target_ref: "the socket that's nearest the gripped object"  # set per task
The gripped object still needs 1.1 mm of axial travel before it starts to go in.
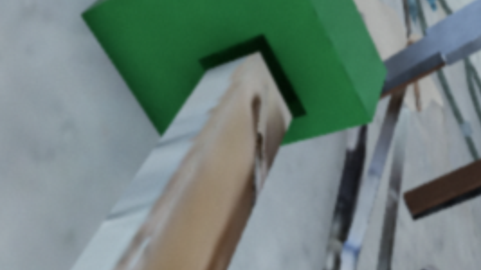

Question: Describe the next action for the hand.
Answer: Swing the gripped object's tail end 3° away from the viewer, pivoting on its leading end. Then guide it straight in.
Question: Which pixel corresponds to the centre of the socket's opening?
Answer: (251, 86)
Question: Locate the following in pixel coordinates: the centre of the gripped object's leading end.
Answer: (250, 92)
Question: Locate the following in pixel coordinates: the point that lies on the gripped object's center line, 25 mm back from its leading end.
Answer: (226, 131)
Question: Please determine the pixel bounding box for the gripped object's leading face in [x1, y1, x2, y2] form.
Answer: [208, 50, 292, 131]
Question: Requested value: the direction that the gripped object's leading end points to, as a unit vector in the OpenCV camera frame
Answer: [0.43, -0.56, 0.71]
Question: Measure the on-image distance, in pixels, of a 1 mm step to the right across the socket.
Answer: 3.0
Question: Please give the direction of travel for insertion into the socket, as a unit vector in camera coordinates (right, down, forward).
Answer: [0.42, -0.60, 0.68]
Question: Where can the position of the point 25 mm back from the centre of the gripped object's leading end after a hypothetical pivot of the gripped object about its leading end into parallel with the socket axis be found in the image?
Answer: (226, 134)
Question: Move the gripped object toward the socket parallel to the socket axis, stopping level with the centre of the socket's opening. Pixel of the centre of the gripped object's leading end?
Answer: (251, 91)
